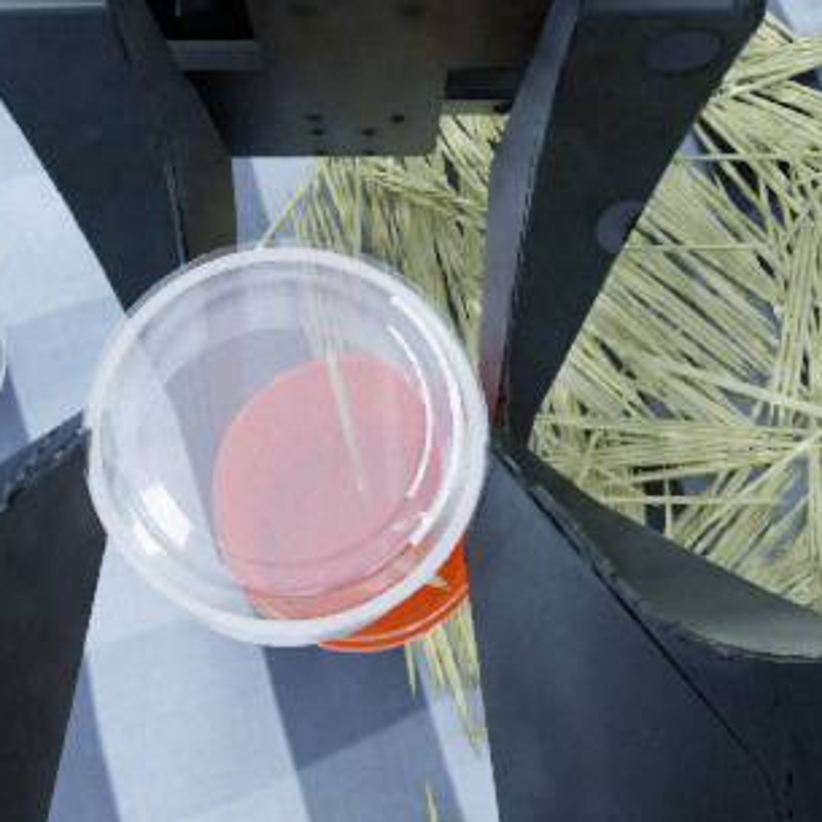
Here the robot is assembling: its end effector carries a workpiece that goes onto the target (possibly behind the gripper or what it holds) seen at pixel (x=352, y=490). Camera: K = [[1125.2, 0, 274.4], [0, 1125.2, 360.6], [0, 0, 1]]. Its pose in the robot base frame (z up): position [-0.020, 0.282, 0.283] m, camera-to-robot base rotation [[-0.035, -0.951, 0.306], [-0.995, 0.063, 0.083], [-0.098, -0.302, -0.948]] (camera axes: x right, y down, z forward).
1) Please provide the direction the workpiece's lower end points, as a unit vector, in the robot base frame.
[0.01, 0.09, -1.00]
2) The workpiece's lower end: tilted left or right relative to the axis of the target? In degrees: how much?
5 degrees left
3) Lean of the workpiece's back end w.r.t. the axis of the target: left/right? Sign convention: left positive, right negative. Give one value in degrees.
-5
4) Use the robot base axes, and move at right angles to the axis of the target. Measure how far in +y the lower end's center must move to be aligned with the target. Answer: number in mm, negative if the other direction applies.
-9.4
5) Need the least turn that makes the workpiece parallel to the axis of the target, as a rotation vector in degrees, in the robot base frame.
[-5, 0, 0]
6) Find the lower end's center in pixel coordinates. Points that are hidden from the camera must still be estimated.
x=285, y=476
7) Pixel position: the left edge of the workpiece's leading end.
x=121, y=477
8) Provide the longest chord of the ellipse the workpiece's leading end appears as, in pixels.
329
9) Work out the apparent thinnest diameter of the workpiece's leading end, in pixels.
323
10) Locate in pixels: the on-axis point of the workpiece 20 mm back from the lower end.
x=285, y=445
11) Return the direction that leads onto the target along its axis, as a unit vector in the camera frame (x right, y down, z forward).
[0.10, 0.30, 0.95]
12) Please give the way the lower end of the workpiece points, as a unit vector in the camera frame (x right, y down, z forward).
[0.01, 0.30, 0.95]
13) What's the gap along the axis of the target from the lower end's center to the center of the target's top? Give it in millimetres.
Hard to tell when looking along the axis: roughly 8 to 26 mm. A side view would settle it.
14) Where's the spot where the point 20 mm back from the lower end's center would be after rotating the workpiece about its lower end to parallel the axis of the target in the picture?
x=271, y=445
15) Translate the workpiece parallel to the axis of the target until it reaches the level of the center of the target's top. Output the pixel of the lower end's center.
x=292, y=493
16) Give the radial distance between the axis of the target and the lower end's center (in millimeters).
9.4
